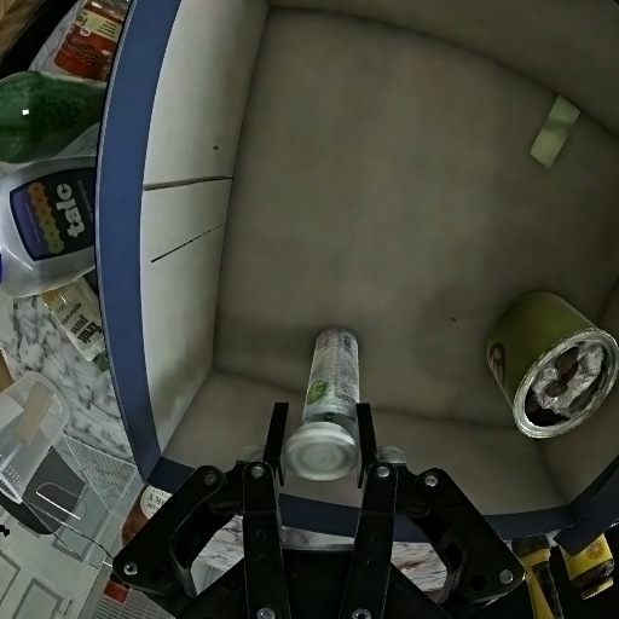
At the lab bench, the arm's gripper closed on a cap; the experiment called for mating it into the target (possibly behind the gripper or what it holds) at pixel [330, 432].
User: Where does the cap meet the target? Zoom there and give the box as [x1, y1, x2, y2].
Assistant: [250, 330, 390, 470]
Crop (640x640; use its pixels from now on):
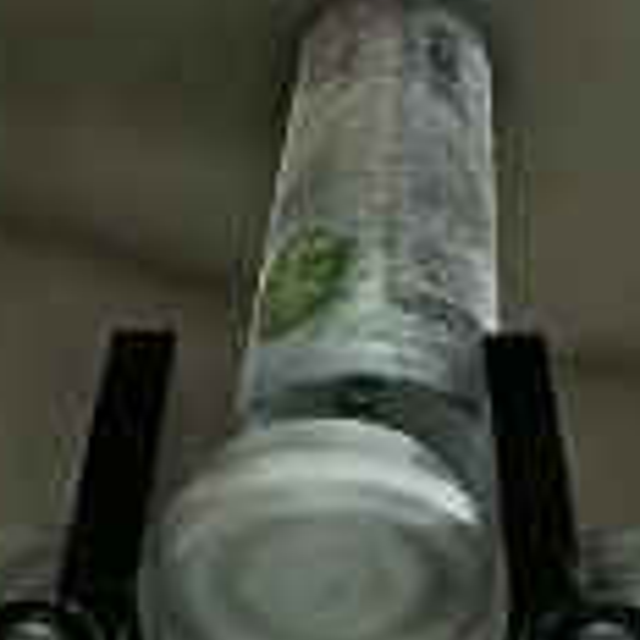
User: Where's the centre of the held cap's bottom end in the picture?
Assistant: [324, 509]
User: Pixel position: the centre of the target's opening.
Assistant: [364, 467]
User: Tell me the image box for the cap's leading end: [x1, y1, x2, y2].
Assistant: [190, 417, 459, 588]
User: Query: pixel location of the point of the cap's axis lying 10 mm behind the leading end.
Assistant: [322, 585]
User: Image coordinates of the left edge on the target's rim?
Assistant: [236, 455]
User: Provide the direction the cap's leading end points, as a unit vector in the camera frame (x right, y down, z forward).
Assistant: [0.05, -0.44, 0.90]
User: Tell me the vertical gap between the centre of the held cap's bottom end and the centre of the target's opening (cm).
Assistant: 1.0
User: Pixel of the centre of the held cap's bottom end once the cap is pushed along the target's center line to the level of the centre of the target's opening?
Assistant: [332, 439]
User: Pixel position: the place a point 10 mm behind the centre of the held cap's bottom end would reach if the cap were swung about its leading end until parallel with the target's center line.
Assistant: [316, 584]
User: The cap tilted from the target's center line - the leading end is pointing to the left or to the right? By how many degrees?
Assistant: 4 deg left
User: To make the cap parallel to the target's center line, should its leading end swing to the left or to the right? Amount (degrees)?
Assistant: 4 deg right
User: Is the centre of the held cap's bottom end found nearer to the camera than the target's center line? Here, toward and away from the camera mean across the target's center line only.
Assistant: yes
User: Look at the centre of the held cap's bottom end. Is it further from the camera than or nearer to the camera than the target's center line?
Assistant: nearer
